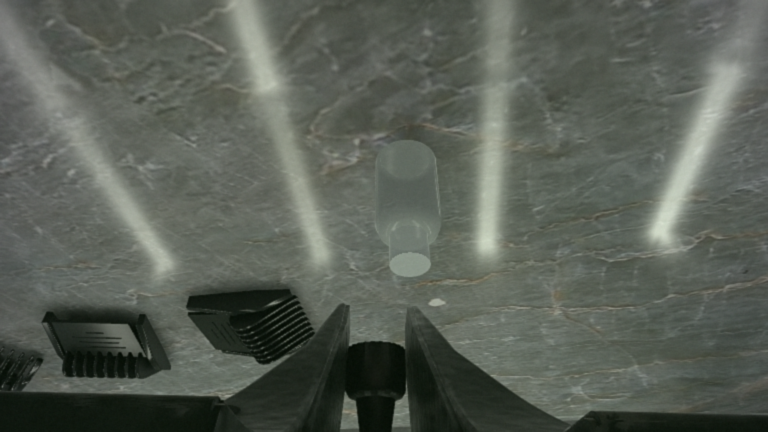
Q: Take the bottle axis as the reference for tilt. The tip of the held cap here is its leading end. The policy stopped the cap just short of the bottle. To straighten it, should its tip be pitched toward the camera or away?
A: Its tip should be pitched away from the camera.

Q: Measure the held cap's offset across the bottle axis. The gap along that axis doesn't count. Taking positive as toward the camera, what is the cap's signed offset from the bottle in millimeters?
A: -5 mm

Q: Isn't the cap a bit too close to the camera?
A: No

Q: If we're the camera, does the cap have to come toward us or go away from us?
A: toward us

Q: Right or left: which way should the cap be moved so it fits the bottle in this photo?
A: right

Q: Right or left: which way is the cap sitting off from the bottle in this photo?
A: left
